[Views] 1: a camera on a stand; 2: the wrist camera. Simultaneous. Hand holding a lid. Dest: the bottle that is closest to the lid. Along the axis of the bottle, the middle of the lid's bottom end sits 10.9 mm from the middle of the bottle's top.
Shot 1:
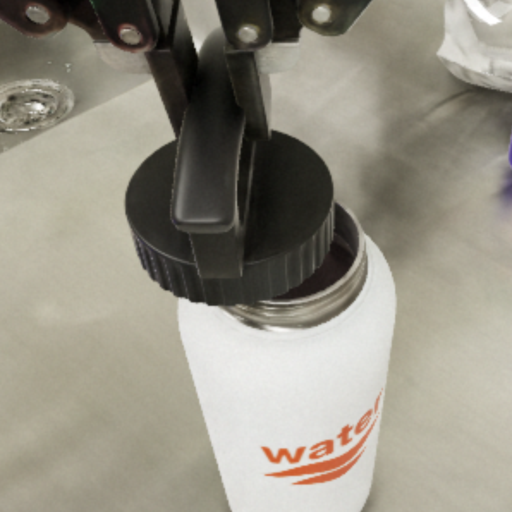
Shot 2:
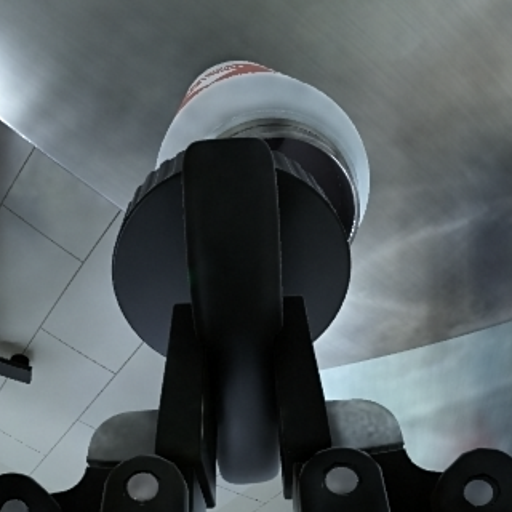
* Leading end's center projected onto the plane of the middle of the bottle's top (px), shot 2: (227, 233)
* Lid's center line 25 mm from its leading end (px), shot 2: (232, 286)
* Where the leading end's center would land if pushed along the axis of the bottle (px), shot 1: (241, 248)
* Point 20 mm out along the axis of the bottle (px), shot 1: (284, 203)
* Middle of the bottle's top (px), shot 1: (287, 239)
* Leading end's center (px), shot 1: (238, 229)
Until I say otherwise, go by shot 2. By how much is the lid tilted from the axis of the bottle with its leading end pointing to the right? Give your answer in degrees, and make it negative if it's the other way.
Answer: +0.3
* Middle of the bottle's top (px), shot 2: (276, 218)
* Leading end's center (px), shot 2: (229, 247)
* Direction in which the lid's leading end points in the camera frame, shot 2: [-0.09, -0.31, 0.95]
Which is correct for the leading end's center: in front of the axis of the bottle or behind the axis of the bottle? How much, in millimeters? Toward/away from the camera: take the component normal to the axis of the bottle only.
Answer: 1.6 mm behind
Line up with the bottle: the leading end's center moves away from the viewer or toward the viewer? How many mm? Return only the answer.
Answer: 1.6 mm toward
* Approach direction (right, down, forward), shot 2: [-0.09, -0.31, 0.95]
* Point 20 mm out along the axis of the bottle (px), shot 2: (285, 242)
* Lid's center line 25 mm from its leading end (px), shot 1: (231, 179)
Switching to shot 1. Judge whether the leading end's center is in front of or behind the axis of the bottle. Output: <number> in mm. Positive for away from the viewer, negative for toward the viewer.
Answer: -1.9
